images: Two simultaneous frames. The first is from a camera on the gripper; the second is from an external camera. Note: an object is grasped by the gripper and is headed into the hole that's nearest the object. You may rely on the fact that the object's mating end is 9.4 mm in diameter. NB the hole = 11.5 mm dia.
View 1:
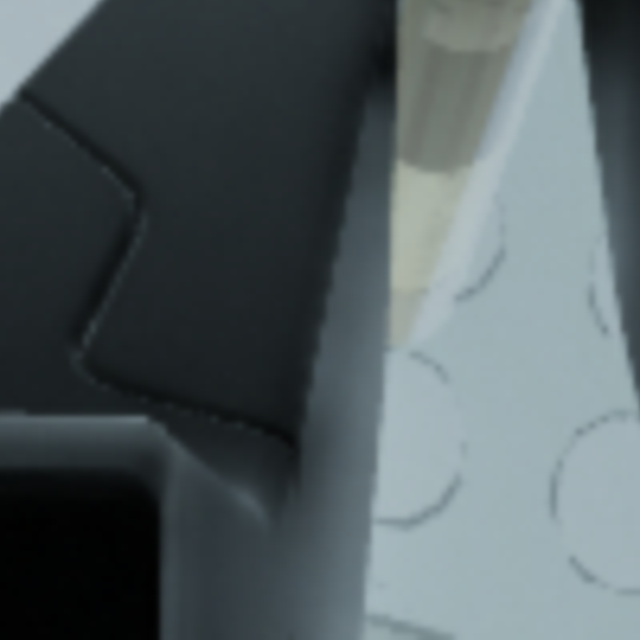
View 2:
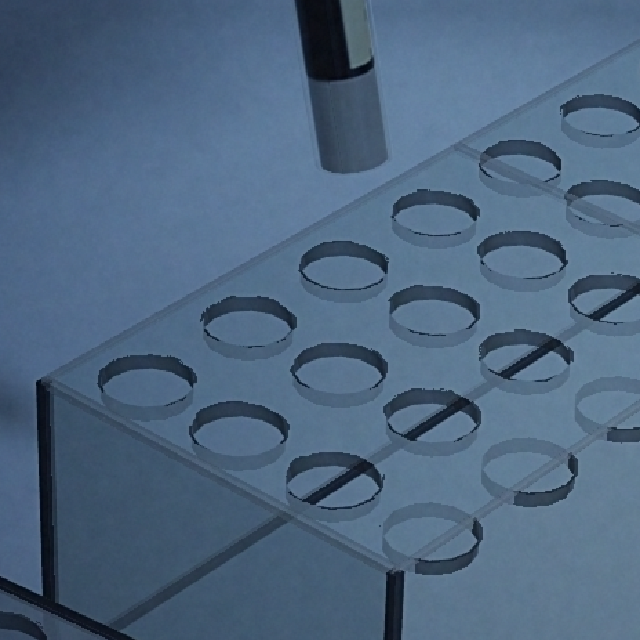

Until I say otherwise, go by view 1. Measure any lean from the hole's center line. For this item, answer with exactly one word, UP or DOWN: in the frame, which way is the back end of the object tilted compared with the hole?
UP
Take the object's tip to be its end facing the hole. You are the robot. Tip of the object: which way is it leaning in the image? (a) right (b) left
b
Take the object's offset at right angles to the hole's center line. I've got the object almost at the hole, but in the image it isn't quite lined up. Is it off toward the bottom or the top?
bottom
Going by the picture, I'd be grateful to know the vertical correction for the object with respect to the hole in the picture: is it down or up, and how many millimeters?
Up, 3.2 mm
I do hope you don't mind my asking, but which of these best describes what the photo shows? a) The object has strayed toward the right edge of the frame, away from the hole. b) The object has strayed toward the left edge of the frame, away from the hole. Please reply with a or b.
b
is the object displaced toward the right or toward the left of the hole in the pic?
toward the left
